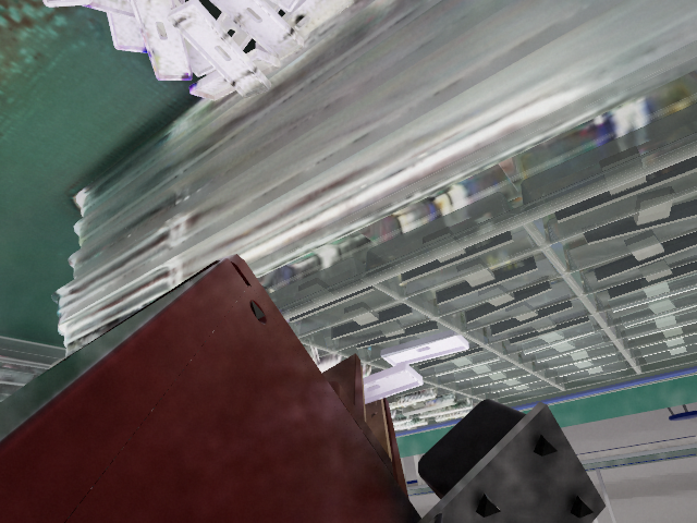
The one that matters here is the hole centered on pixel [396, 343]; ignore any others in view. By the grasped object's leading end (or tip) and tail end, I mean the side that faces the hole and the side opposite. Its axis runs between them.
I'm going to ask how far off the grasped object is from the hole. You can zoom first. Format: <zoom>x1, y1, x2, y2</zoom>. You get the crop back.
<zoom>170, 193, 500, 523</zoom>
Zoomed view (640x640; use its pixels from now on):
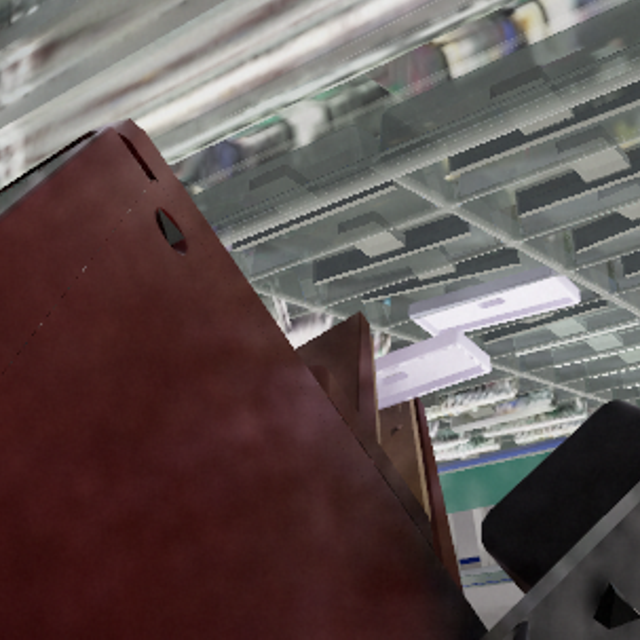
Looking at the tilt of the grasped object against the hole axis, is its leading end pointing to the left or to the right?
Right
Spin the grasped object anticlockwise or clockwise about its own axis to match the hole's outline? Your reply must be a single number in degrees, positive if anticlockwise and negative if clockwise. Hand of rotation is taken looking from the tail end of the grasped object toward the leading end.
-1
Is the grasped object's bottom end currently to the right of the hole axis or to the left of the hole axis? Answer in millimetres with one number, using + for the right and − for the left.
-11
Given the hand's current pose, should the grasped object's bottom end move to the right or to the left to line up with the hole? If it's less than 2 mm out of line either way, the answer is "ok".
Right
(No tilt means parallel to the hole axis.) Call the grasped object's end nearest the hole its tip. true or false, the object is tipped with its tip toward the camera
false
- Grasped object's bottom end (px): (392, 371)
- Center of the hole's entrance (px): (440, 291)
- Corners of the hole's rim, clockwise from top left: (324, 308), (509, 246), (558, 273), (383, 327)
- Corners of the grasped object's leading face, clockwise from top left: (298, 385), (456, 326), (491, 356), (336, 410)
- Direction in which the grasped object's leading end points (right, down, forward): [0.03, -0.71, 0.71]
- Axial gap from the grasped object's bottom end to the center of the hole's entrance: 14 mm
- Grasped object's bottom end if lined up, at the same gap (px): (451, 364)
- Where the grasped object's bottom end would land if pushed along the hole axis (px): (383, 298)
